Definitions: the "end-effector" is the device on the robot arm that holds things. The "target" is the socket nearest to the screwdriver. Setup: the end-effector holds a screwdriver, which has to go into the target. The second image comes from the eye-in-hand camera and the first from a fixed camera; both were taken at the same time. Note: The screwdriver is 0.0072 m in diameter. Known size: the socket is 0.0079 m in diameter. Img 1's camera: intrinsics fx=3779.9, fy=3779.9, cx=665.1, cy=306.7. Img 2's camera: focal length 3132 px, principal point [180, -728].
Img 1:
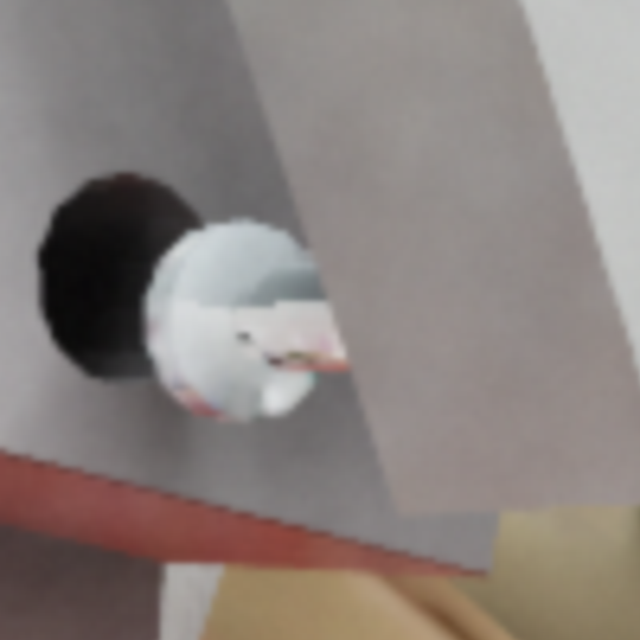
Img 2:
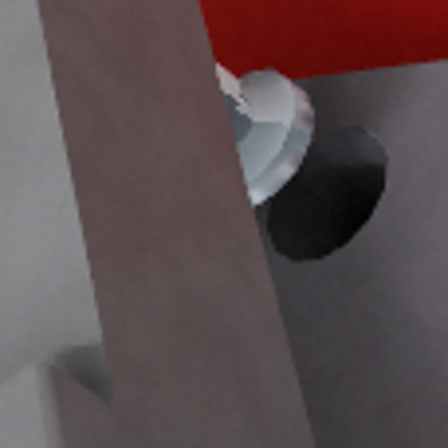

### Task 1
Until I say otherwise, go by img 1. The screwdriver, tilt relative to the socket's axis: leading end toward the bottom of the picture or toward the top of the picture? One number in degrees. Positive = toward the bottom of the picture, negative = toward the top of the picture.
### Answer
1
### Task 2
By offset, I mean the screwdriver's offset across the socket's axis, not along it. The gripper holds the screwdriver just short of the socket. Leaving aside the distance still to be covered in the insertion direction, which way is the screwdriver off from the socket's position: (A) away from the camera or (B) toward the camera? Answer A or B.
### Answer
A
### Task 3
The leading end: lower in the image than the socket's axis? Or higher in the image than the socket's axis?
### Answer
lower
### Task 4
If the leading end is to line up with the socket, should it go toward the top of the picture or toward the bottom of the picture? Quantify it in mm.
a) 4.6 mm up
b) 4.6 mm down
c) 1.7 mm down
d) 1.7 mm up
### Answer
d
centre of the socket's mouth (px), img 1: [128, 279]
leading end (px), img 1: [219, 322]
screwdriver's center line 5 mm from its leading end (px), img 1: [301, 318]
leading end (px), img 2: [265, 150]
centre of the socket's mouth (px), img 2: [326, 192]
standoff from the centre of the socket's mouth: 2.7 mm
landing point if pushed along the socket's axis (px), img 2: [297, 177]
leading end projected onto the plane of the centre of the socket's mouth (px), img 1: [177, 324]
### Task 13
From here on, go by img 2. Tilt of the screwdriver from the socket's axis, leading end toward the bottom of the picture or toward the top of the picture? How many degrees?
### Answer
up, 1°
